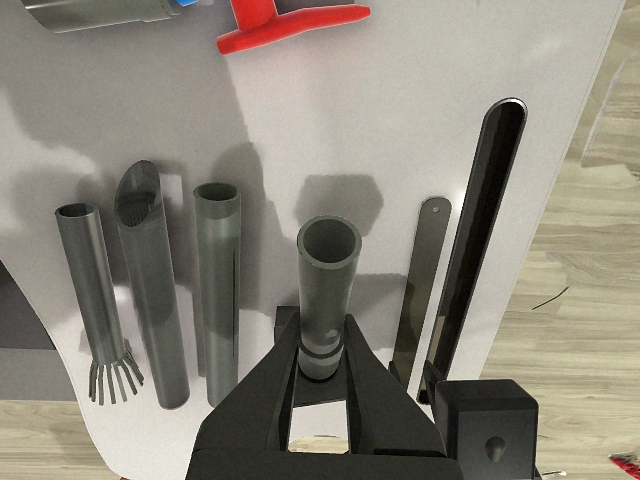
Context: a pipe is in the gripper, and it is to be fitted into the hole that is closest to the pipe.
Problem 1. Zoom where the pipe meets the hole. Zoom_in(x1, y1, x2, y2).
zoom_in(270, 300, 390, 420)
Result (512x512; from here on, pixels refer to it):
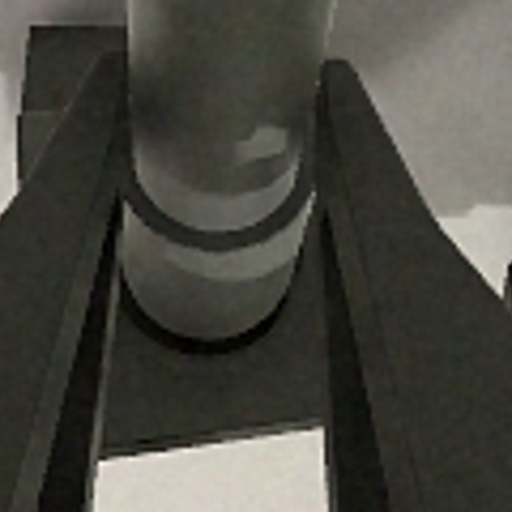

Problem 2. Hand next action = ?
Swing the pipe's tail end 5° to the right and 4° toward the bottom of the picture, pivoting on its leading end. Then guide it straight in.

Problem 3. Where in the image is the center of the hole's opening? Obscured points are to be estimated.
[204, 249]

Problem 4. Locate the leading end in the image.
[207, 248]

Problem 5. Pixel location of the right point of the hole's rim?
[302, 251]

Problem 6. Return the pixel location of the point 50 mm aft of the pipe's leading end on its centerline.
[217, 140]

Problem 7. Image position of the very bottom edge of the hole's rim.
[203, 356]

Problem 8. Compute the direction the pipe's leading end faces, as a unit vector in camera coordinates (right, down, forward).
[-0.03, 0.55, 0.83]

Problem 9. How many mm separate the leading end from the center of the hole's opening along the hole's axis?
Hard to tell from nearly end-on: roughly 0 to 12 mm. A look from the side would settle it.

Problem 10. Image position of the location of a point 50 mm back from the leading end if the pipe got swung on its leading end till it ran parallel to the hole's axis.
[255, 167]

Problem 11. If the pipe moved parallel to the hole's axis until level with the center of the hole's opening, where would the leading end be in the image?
[205, 251]
